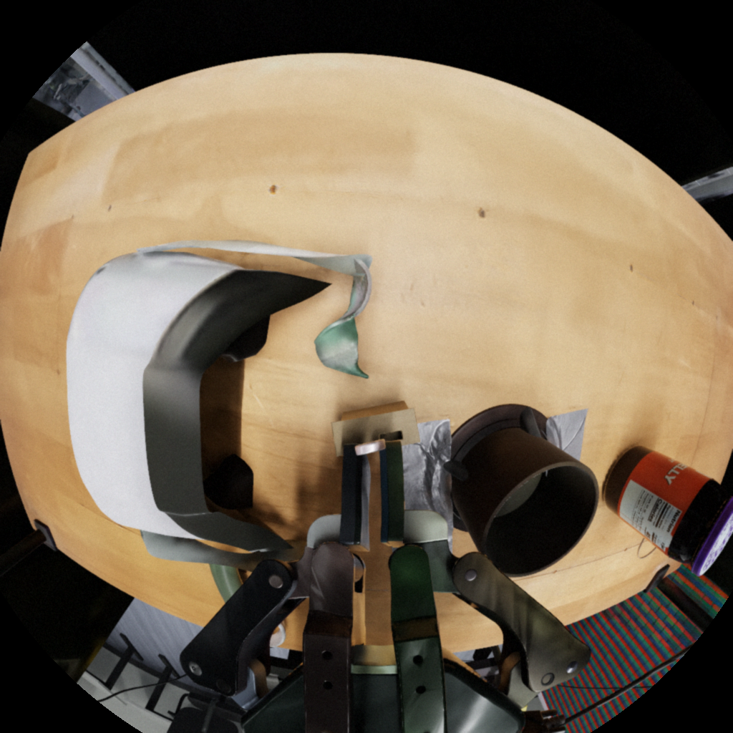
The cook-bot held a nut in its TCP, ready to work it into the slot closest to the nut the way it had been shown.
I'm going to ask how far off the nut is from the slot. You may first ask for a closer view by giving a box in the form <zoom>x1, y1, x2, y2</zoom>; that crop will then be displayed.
<zoom>330, 400, 430, 500</zoom>
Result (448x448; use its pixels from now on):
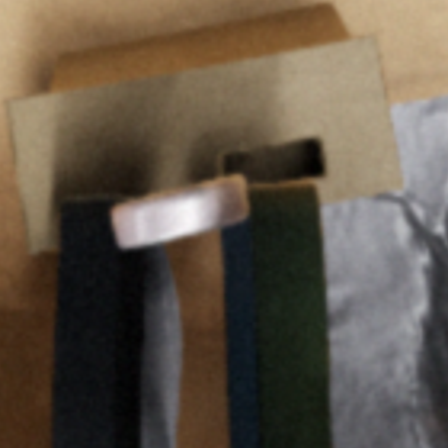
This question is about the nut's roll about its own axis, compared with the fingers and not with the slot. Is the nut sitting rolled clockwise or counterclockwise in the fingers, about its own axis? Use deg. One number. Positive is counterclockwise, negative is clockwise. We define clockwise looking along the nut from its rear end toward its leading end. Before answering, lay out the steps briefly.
Across its leading end, its midline runs from (191, 185) to (199, 220)
Square in the fingers, that would run from (194, 184) to (196, 221)
So it's rolled about 10° counterclockwise
Final answer: +10
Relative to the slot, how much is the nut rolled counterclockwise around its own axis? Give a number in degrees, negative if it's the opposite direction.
+4
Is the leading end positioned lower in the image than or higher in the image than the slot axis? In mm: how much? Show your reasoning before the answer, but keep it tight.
Leading end at (195, 202), slot at (271, 165)
Gap along the axis ≈ 16.4 mm
Pushed straight in, it lands at (205, 197)
Its miss has a component of 31.2 px down in the image
Scale that way ≈ 9.9 px/mm
Offset = 31.2 / 9.9 = 3.2 mm
Final answer: 3.2 mm lower
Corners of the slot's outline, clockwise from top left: (214, 154), (321, 135), (329, 177), (222, 196)
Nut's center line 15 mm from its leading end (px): (183, 210)
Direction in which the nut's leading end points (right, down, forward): [0.09, 0.22, 0.97]
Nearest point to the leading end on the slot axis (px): (270, 166)
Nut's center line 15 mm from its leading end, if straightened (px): (183, 209)
